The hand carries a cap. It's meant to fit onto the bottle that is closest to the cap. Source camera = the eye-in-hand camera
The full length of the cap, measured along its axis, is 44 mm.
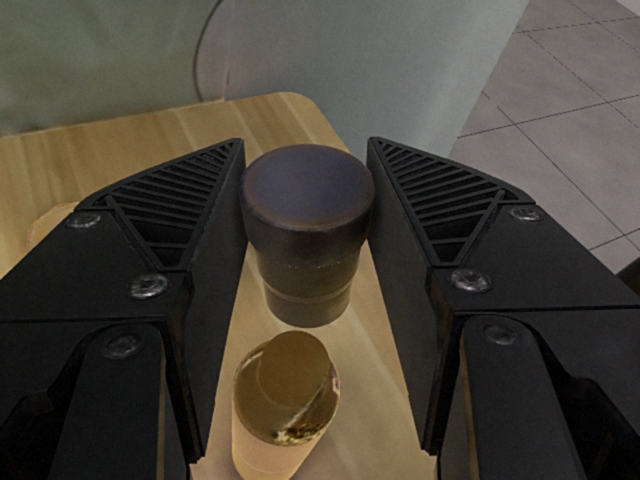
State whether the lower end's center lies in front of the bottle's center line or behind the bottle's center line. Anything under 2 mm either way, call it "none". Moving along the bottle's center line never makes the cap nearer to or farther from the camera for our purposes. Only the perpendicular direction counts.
Behind

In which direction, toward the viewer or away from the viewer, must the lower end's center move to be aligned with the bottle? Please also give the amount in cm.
Toward, 0.98 cm

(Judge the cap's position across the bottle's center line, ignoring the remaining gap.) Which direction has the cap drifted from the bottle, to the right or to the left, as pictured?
It has drifted to the left.

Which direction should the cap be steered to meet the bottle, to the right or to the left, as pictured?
It should be steered to the right.

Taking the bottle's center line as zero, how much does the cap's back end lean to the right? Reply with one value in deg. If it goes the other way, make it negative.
-10

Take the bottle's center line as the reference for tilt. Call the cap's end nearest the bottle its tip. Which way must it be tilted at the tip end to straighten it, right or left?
left

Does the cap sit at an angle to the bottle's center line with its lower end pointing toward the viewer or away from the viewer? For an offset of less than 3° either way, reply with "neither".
Toward

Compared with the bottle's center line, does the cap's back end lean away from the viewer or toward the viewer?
Away

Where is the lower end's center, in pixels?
(307, 292)

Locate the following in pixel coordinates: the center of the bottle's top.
(295, 362)

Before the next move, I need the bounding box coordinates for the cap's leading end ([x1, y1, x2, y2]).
[265, 260, 350, 328]

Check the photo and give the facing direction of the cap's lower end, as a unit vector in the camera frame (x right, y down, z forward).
[-0.01, 0.68, 0.73]

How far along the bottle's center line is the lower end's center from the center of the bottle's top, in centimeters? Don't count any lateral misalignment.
3.33 cm

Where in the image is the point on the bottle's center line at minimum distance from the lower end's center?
(308, 322)

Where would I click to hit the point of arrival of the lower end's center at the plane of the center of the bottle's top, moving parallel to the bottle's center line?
(295, 335)

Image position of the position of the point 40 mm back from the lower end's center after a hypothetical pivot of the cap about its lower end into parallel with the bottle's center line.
(330, 212)
